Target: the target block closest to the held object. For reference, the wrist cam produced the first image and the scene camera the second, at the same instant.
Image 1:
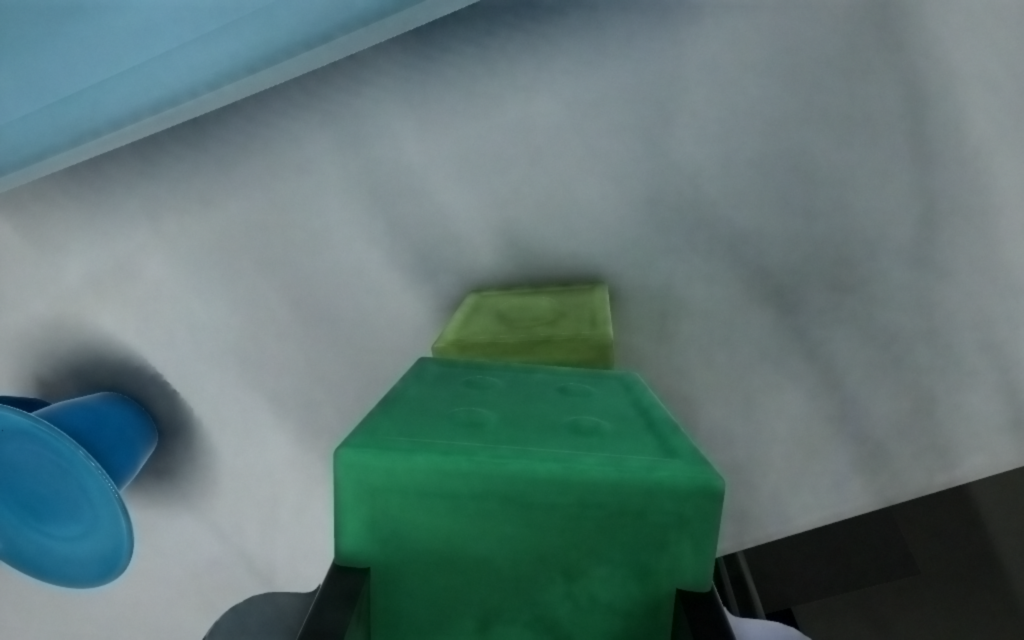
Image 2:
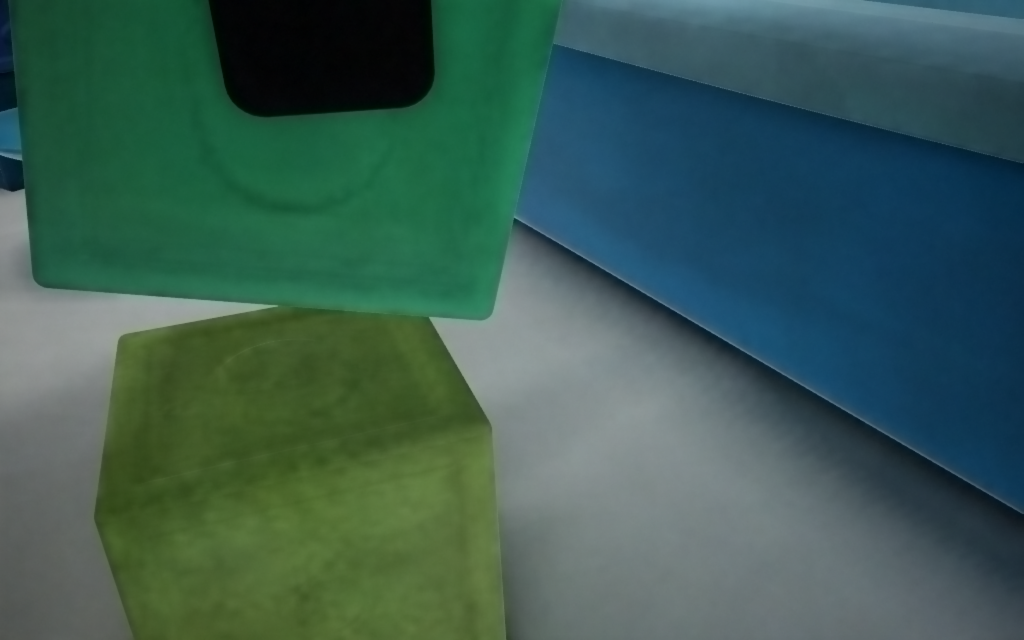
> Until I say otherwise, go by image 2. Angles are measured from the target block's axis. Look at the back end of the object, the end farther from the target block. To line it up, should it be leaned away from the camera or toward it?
Away
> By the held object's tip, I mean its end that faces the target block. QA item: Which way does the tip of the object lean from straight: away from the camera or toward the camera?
The tip leans 8° away from the camera.
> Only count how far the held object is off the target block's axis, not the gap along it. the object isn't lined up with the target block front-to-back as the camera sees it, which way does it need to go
back, away from the camera
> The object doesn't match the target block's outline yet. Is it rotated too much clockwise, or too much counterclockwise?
It's rotated too much clockwise.
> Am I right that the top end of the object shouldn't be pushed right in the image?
Yes
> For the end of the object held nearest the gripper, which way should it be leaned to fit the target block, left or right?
left
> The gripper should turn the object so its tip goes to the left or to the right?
So the tip goes to the right.
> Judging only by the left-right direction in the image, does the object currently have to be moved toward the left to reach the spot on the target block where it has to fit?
Yes
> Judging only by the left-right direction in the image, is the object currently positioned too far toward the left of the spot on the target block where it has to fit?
No
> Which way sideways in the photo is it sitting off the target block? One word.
right
